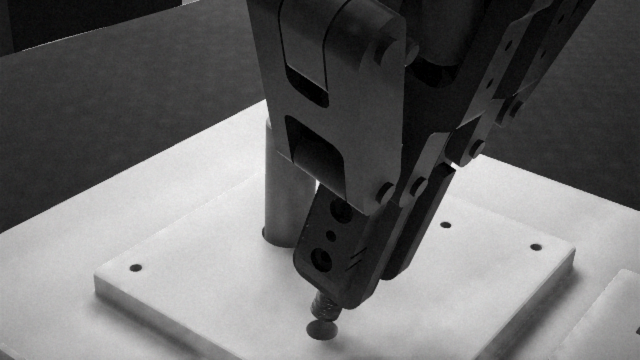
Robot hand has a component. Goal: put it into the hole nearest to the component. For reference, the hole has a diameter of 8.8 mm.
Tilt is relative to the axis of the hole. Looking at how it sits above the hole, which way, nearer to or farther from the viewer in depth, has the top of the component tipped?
Toward the viewer
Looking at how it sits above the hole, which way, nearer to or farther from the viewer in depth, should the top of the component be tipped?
Away from the viewer
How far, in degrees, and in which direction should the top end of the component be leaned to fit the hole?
16° to the left
